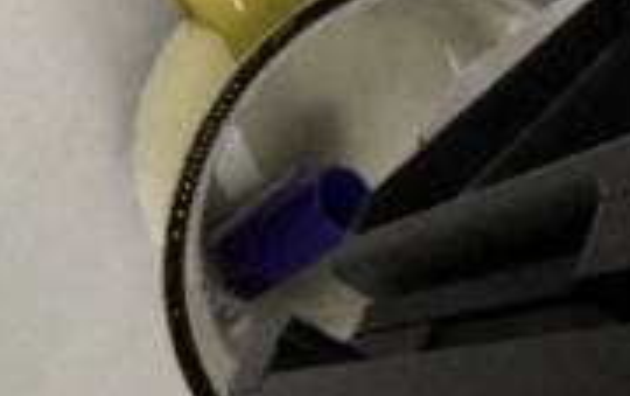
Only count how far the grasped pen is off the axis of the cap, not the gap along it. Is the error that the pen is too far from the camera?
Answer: Yes
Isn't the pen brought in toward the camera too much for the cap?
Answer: No
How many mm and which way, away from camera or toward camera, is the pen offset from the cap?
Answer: 2.7 mm away from the camera.
